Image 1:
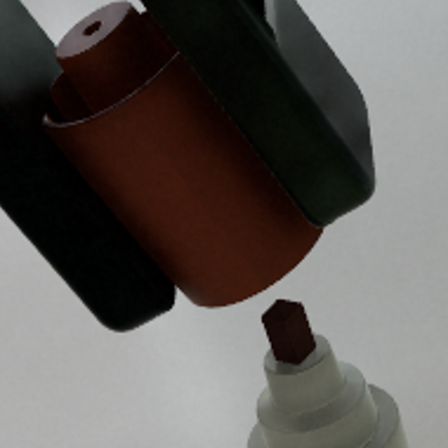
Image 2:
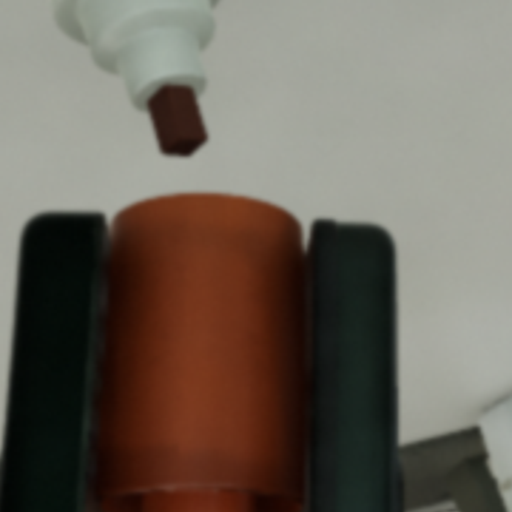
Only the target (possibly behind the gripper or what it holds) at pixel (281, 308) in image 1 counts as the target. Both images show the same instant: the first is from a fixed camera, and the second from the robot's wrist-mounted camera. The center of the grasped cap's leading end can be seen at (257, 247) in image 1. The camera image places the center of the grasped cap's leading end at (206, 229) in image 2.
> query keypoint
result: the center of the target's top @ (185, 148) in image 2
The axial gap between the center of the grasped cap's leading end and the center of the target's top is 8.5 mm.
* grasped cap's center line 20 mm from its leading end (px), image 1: (150, 106)
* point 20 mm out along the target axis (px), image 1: (228, 153)
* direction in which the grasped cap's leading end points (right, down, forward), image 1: [0.51, 0.74, 0.44]
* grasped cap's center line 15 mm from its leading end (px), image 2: (202, 385)
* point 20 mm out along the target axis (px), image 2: (242, 341)
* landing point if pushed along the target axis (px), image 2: (183, 150)
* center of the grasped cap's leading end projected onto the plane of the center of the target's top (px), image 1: (279, 310)
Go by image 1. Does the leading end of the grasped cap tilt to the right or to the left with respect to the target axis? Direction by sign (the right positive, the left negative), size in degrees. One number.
16
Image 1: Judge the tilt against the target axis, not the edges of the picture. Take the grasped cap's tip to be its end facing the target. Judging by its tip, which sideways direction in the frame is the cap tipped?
Right
